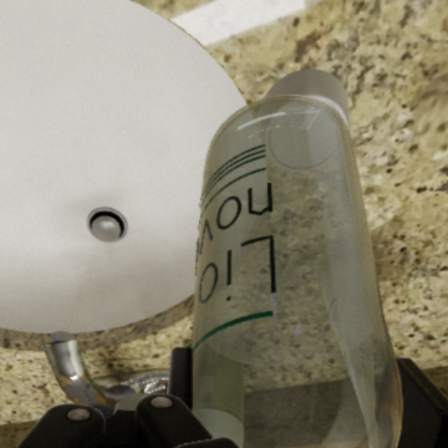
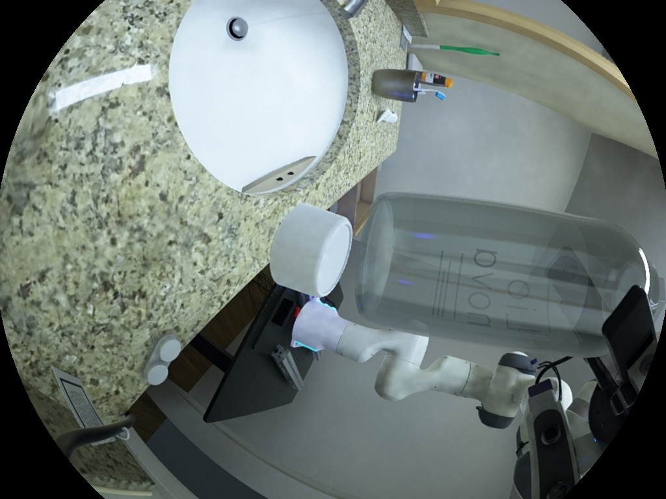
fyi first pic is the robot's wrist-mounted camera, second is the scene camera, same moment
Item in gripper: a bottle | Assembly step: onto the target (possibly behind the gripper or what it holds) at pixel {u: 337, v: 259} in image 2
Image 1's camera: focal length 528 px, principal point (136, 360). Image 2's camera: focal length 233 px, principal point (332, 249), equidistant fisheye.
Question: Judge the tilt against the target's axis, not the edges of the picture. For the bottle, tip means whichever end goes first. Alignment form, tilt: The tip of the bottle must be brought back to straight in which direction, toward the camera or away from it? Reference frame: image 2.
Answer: The tip must be brought back 5.2° toward the camera.
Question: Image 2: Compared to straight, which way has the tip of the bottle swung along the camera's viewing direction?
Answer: Away from the camera
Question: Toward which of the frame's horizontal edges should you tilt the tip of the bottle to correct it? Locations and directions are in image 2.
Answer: Toward the top edge
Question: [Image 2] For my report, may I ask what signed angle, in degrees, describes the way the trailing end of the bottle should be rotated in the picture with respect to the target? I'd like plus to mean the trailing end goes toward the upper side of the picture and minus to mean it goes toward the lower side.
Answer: -9.2°
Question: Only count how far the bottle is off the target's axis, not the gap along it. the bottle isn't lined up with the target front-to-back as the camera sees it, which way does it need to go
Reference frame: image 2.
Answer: forward, toward the camera
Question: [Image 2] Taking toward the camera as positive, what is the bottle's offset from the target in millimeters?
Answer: -10.2 mm
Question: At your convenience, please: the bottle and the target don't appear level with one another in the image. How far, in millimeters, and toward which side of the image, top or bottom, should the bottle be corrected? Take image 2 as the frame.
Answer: Toward the bottom, 6.2 mm
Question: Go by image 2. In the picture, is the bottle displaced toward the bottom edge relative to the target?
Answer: No
